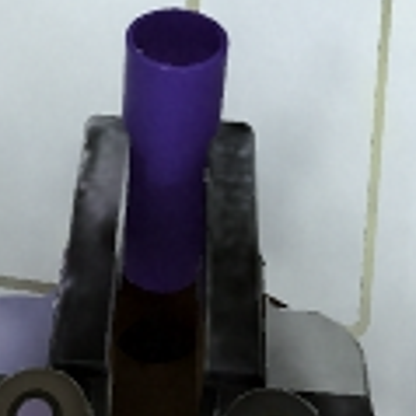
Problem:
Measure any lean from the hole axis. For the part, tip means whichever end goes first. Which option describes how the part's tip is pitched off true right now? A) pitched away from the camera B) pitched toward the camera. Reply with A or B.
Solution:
B

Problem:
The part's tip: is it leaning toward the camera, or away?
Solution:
toward

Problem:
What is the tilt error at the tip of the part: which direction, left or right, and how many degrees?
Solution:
Left, 4.3°

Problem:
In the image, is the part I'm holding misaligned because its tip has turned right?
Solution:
No

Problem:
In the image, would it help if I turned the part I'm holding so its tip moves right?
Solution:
Yes

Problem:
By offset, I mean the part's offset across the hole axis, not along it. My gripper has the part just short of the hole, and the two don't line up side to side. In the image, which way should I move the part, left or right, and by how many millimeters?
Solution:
Left, 0.9 mm

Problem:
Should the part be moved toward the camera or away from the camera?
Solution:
toward the camera

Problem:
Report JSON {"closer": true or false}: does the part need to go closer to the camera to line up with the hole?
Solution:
{"closer": true}
